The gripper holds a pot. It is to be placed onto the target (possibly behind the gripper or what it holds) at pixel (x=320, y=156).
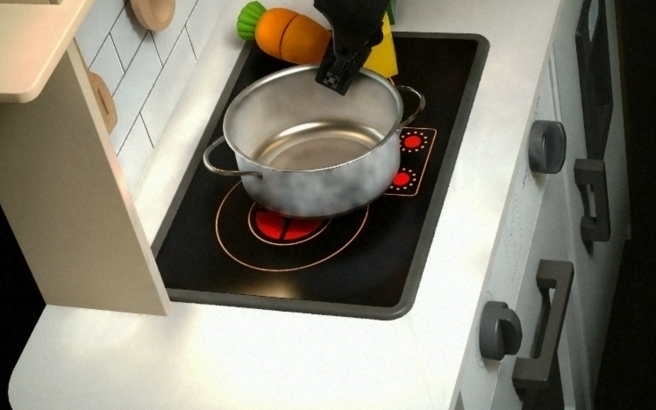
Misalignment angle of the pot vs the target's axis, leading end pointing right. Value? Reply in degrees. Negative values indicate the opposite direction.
-4.9
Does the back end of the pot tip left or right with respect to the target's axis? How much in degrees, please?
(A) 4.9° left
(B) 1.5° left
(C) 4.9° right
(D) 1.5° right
C
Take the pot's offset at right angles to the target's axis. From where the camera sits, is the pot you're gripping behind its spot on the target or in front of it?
In front
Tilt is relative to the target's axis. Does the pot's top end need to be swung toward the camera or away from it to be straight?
The top end needs to be swung toward the camera.
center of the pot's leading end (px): (322, 174)
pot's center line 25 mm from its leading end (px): (317, 145)
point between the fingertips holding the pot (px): (335, 80)
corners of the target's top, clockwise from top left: (257, 32), (480, 39), (397, 308), (142, 286)
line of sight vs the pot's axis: 51.8°
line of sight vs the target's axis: 47.6°
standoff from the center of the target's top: 10.3 mm
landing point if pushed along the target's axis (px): (324, 184)
